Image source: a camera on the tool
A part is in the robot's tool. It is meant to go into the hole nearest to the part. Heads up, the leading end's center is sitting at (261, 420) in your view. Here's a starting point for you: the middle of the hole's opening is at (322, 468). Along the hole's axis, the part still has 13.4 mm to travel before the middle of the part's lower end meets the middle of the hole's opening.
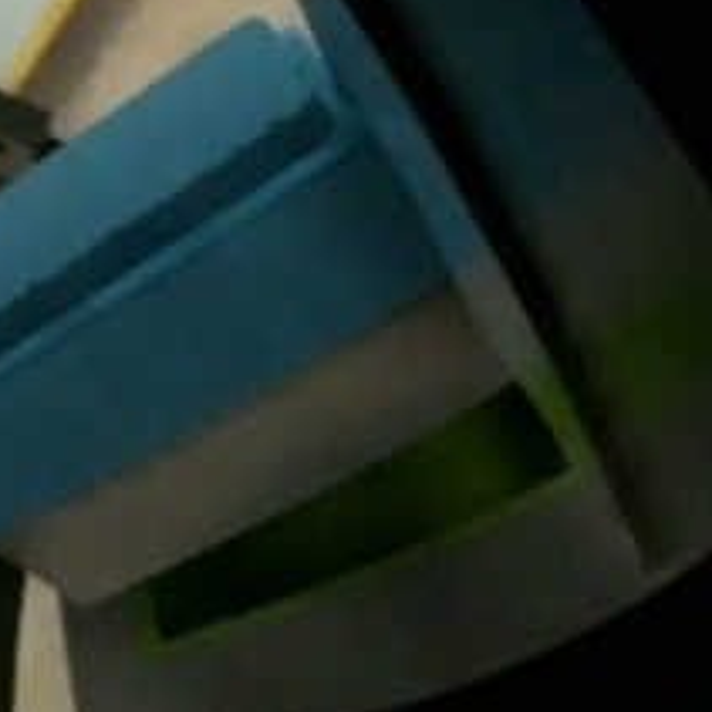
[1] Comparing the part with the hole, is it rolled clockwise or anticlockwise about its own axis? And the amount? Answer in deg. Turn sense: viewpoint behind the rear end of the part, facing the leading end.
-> anticlockwise, 4 degrees
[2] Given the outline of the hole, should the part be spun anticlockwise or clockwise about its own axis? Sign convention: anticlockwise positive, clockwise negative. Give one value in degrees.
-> -4
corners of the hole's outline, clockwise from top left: (125, 459), (478, 279), (572, 468), (160, 642)
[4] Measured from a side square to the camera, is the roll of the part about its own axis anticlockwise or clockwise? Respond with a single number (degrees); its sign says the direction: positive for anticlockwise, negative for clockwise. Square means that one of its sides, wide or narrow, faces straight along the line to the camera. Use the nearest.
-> -21
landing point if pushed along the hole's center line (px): (302, 449)
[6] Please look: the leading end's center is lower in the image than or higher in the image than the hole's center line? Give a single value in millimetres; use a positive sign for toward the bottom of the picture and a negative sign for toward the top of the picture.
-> -3.7
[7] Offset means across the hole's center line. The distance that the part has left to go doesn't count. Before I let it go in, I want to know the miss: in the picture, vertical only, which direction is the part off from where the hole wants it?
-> Up
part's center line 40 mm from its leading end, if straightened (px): (79, 285)
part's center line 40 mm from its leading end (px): (72, 220)
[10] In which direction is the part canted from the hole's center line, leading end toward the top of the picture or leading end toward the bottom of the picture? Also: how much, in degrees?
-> down, 15 degrees
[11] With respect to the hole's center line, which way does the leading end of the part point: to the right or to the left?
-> right
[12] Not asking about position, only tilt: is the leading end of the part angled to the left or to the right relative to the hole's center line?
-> right
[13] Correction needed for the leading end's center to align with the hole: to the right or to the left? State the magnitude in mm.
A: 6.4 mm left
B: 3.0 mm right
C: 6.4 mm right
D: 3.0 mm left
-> B
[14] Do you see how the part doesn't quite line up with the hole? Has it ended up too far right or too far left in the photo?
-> It's ended up too far left.
